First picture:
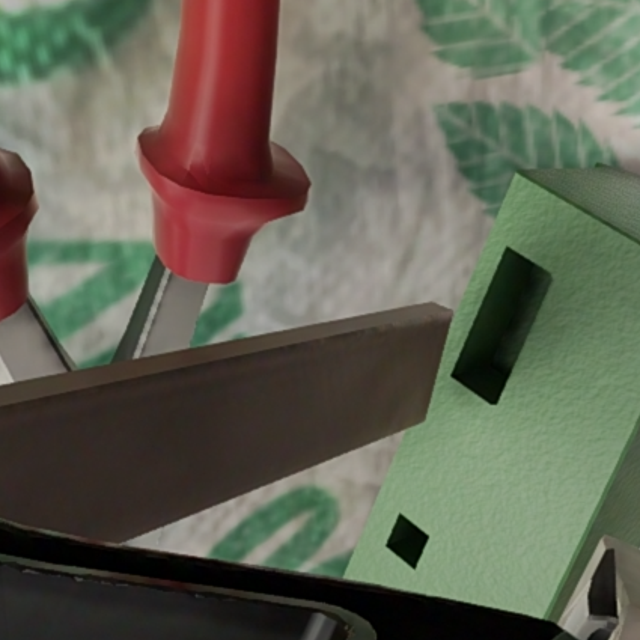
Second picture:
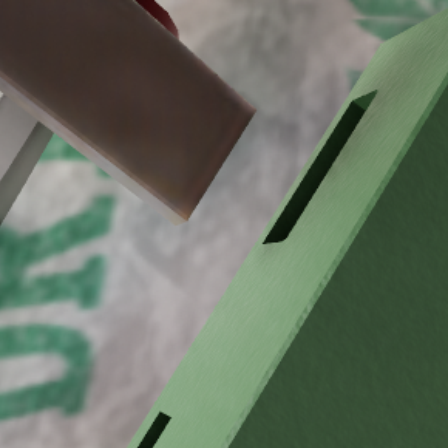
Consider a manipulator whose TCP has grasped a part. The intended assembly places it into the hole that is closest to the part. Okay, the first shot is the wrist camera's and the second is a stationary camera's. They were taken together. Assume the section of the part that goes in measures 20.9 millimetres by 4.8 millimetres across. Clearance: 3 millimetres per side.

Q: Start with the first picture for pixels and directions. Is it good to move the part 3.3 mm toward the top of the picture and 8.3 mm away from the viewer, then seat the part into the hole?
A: No. That move goes the wrong way. Swing the part's back end 6 deg away from the viewer, pivoting on its leading end. Turn it 10 deg clockwise, as seen from its back end. Move the part 3.3 mm toward the top of the picture and 8.3 mm toward the viewer. Then push it straight in.
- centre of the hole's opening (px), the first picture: (500, 327)
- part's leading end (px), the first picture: (429, 362)
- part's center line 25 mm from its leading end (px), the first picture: (353, 386)
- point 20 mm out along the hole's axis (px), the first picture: (436, 340)
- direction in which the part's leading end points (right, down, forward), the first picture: [0.46, -0.01, 0.89]
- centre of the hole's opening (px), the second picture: (320, 167)
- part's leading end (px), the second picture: (218, 167)
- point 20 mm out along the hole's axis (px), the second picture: (208, 84)
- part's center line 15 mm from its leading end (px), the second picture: (136, 100)
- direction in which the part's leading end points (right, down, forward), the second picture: [0.70, 0.58, 0.41]
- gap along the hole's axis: 11.7 mm
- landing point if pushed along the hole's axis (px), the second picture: (283, 213)
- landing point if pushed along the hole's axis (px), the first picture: (466, 353)
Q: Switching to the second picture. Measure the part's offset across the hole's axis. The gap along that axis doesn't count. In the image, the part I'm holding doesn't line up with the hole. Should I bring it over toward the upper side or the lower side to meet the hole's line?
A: upper
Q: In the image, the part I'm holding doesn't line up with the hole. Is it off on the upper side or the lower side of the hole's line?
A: lower
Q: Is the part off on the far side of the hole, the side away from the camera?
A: Yes
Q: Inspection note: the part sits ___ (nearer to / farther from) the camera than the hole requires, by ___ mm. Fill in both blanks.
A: Farther from, 1.8 mm
